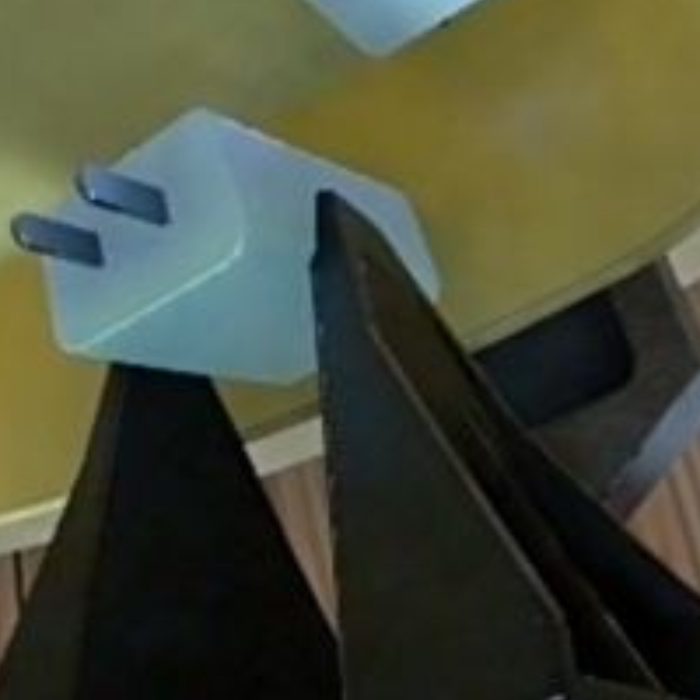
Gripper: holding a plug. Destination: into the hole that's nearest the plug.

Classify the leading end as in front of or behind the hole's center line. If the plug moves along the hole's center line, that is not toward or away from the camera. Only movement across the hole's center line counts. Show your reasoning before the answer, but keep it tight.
Leading end at (337, 289), hole at (521, 359)
Gap along the axis ≈ 44.9 mm
Pushed straight in, it lands at (451, 346)
Its miss has a component of 68.0 px away from the viewer
Scale that way ≈ 4.42 px/mm
Offset = 68.0 / 4.42 = 15.4 mm
Final answer: behind

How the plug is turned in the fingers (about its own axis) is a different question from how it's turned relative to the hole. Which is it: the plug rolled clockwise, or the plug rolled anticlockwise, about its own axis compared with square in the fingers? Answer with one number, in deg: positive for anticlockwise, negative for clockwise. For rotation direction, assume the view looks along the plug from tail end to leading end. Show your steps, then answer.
Across its leading end, its midline runs from (317, 231) to (358, 350)
Square in the fingers, that would run from (317, 231) to (358, 350)
So it's rolled about 0°
Final answer: 0

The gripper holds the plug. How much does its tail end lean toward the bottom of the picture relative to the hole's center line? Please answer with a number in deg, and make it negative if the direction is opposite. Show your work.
Leading end at (337, 289)
50 mm back along its center line: (117, 230)
If it were straight, that would be at (138, 180)
The difference has a component of 53.6 px toward the bottom of the picture
At about 7.58 px/mm, that's 53.6 / 7.58 = 7.1 mm
Its tail end leans asin(7.1 / 50) = 8° that way, so its leading end points toward the top of the picture
Final answer: +8
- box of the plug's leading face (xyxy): [241, 179, 449, 392]
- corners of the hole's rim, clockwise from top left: (411, 339), (591, 250), (644, 378), (448, 465)
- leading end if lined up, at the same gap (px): (418, 305)
